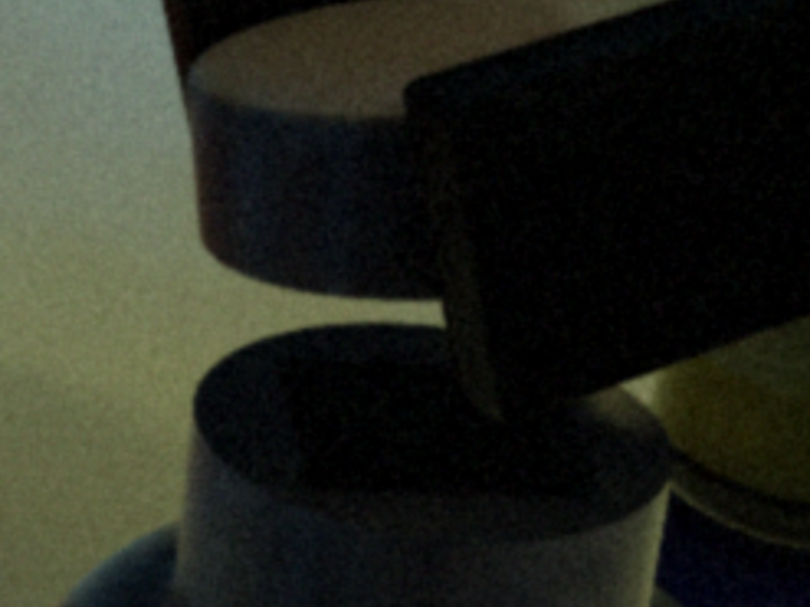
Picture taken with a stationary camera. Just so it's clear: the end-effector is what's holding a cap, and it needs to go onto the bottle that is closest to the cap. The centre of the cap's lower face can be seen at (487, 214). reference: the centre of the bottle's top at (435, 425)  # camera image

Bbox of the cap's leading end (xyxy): [202, 138, 771, 304]
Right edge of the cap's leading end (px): (772, 197)
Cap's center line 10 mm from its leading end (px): (476, 75)
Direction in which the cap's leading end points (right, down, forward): [0.06, 0.95, 0.30]
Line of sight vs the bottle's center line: 64°
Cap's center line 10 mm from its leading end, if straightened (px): (506, 80)
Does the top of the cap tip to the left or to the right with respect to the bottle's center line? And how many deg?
Left, 12°
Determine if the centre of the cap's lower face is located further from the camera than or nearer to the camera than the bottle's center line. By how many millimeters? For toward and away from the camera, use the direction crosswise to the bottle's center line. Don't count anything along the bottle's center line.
Further, 0.5 mm
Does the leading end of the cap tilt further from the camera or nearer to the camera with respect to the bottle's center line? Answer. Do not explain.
Nearer
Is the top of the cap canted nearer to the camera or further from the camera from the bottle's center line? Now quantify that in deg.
Further, 5°
